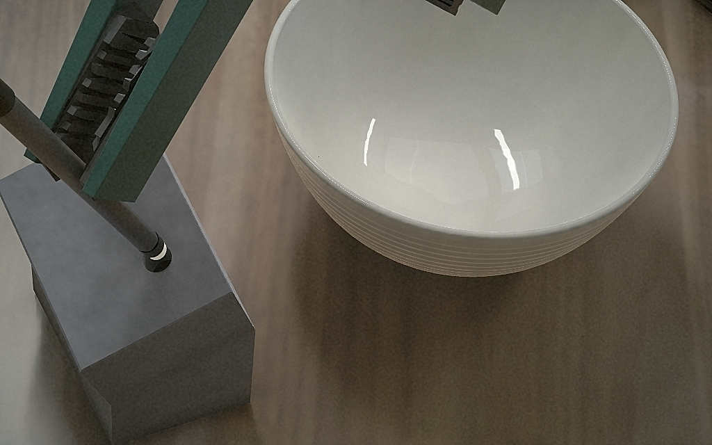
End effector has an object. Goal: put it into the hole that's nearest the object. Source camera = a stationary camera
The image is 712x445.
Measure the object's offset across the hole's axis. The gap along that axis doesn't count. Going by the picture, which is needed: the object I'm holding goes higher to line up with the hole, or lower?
lower

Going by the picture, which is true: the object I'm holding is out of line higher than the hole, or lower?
higher

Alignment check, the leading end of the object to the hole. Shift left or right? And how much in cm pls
Left, 0.1 cm

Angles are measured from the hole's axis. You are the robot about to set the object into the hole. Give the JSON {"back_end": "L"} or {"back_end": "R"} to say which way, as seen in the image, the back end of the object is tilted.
{"back_end": "L"}

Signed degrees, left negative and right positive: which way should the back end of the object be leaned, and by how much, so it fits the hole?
+4°

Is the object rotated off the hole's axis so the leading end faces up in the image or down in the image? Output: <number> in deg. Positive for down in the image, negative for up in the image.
-5

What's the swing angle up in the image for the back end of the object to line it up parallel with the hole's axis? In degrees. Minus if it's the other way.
5
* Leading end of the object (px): [157, 250]
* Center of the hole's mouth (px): [157, 258]
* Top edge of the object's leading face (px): [157, 240]
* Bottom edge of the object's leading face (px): [157, 260]
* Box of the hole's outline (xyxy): [142, 244, 171, 272]
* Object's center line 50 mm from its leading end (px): [100, 197]
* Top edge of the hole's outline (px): [157, 244]
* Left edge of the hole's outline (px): [142, 259]
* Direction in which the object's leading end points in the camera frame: [0.21, 0.31, 0.93]
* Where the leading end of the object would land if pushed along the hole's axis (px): [159, 253]
